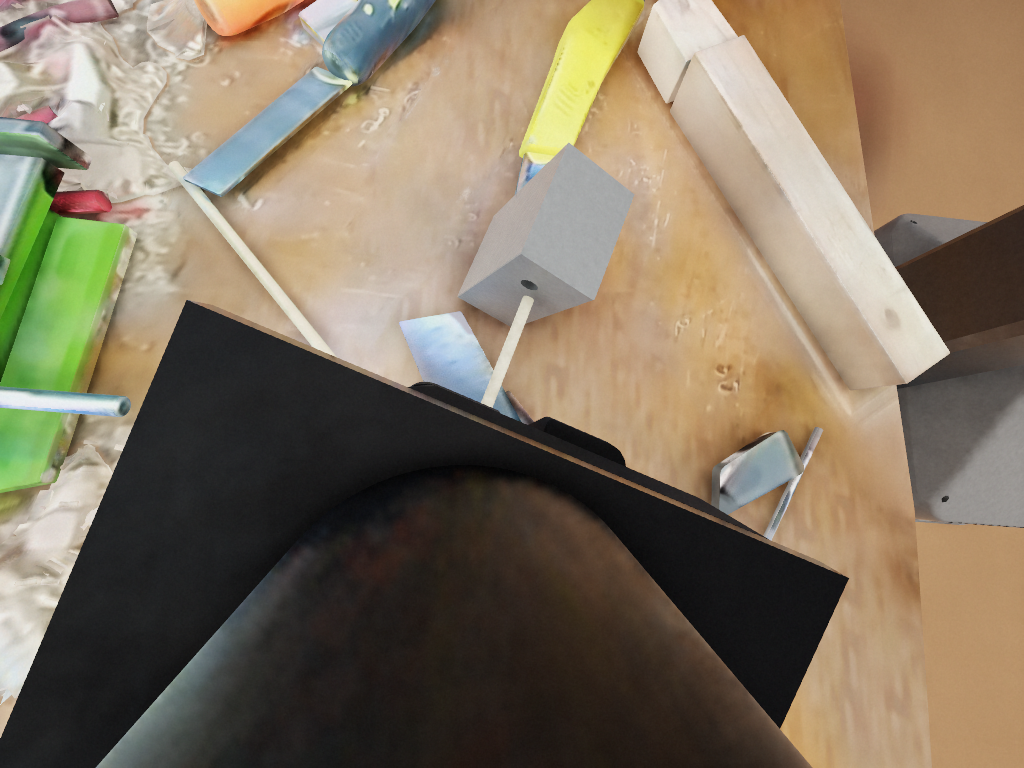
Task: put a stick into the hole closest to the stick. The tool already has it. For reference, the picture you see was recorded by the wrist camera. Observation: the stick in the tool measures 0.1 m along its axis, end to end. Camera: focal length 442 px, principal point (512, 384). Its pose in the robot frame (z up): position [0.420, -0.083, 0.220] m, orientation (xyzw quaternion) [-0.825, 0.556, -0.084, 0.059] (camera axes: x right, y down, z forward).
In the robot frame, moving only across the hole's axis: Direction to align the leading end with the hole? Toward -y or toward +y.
+y
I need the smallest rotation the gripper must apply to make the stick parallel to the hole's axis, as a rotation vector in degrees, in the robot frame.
[0, -3, -1]
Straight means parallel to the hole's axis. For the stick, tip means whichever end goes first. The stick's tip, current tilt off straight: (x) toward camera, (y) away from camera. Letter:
y
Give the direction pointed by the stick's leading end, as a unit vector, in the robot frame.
[1.00, 0.02, -0.06]
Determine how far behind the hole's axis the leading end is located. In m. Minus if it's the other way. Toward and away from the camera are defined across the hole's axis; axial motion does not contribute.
0.0070
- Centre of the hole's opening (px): (529, 285)
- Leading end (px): (528, 299)
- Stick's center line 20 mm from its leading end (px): (511, 342)
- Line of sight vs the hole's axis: 66°
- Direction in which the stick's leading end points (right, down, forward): [0.34, -0.90, 0.26]
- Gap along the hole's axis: 0.0025 m
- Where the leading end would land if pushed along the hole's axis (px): (530, 293)
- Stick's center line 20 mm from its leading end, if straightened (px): (510, 342)
